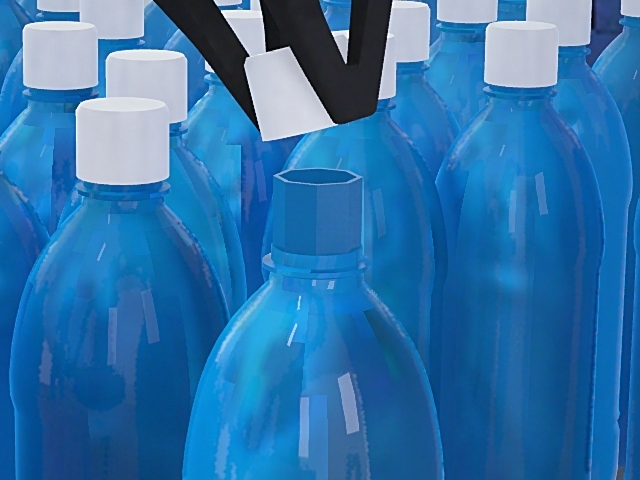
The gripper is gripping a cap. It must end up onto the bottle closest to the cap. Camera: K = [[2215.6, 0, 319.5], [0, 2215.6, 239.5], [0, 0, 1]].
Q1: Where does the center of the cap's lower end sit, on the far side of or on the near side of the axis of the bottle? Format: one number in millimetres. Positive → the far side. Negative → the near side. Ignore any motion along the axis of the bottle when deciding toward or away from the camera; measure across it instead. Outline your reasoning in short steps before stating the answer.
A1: Leading end at [314, 127], bottle at [317, 176]
Gap along the axis ≈ 14.3 mm
Pushed straight on, it lands at [314, 177]
Its miss has a component of 1.0 px to the near side
Scale that way ≈ 0.7 px/mm
Offset = 1.0 / 0.7 = 1.4 mm
Answer: -1.4
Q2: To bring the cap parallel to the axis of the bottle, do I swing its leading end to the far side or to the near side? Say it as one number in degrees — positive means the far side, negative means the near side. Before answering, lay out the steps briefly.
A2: Leading end at [314, 127]
10 mm back along its center line: [306, 93]
If it were straight, that would be at [315, 93]
The difference has a component of 0.7 px to the far side
At about 0.57 px/mm, that's 0.7 / 0.57 = 1.2 mm
Its upper end leans asin(1.2 / 10) = 7° that way, so its leading end points to the near side
Answer: 7
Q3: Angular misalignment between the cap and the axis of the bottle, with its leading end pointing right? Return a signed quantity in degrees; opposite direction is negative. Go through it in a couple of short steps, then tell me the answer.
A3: Leading end at [314, 127]
10 mm back along its center line: [306, 93]
If it were straight, that would be at [315, 93]
The difference has a component of 8.9 px left
At about 3.52 px/mm, that's 8.9 / 3.52 = 2.5 mm
Its upper end leans asin(2.5 / 10) = 14° that way, so its leading end points right
Answer: 14
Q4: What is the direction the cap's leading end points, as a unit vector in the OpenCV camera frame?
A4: [0.24, 0.97, 0.10]
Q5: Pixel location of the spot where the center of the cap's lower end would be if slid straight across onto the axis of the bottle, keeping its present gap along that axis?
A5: [318, 127]
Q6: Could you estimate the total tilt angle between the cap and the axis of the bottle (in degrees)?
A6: 16
